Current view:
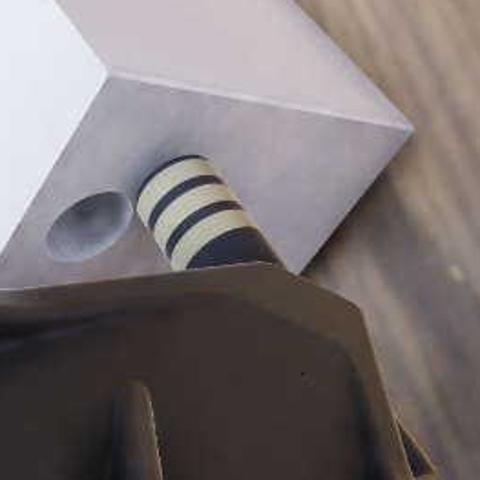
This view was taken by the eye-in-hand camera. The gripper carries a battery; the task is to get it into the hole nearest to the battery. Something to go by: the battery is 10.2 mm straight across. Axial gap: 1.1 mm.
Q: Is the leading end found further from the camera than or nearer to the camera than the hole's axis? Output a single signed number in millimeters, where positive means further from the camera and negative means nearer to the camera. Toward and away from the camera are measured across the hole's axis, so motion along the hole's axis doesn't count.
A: 0
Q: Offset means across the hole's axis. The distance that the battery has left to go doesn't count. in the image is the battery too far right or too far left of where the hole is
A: too far right
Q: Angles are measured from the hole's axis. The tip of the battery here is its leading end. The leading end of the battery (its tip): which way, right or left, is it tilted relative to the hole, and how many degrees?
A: Right, 2°
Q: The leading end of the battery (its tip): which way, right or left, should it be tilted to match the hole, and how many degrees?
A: Left, 2°
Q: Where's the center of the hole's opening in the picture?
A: (89, 228)
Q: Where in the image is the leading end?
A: (168, 179)
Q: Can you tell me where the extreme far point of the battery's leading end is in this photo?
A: (181, 200)
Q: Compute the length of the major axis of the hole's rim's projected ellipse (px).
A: 98 px
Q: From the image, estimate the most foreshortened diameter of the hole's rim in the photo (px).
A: 55 px
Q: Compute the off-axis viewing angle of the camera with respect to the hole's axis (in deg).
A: 56 degrees
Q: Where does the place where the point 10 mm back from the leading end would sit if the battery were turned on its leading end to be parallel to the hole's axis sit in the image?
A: (213, 240)
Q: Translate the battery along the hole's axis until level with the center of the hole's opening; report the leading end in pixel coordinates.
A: (163, 173)
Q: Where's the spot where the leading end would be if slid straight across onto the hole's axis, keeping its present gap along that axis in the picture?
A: (94, 234)
